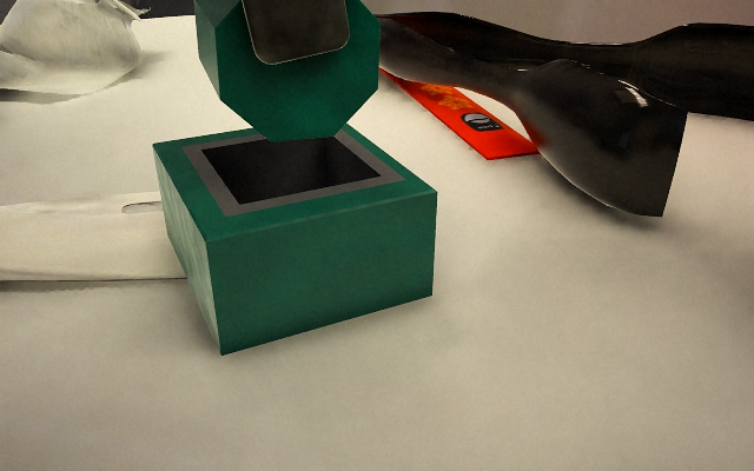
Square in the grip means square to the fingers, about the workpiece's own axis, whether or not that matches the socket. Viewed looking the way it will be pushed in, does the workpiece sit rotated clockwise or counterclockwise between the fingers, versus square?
counterclockwise

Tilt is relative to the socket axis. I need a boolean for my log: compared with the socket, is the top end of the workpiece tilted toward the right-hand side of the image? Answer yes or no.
yes

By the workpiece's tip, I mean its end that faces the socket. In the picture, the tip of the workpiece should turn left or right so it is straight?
right

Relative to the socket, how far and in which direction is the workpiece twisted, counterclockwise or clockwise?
It's twisted 6.3° clockwise.

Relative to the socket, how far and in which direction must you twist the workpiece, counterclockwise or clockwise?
Twist it 6.3° counterclockwise.

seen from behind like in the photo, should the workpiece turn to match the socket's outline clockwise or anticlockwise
anticlockwise
